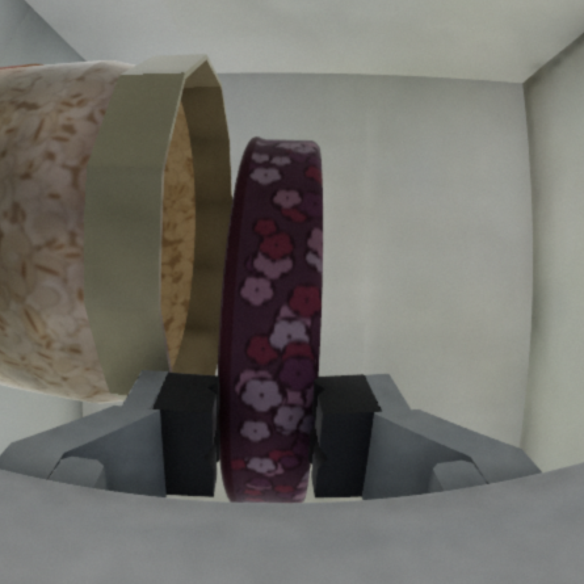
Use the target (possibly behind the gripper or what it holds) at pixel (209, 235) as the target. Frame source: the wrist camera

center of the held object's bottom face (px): (247, 320)
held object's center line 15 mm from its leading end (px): (300, 323)
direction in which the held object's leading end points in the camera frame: [-0.99, -0.03, 0.10]
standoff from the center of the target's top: 10.0 mm
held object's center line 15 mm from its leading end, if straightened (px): (300, 323)
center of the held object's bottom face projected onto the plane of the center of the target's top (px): (212, 318)

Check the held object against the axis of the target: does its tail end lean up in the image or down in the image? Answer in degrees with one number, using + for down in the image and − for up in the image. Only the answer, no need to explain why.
0

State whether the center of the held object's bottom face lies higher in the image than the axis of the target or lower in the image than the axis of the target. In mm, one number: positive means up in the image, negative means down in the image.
-23.0

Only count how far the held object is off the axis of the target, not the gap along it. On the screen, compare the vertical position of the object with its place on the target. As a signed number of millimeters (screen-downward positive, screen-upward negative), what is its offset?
+23.0 mm

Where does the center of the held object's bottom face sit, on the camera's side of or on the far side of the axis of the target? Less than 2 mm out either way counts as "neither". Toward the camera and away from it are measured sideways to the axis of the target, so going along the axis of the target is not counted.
far side

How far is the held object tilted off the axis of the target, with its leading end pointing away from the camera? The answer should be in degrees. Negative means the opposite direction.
0
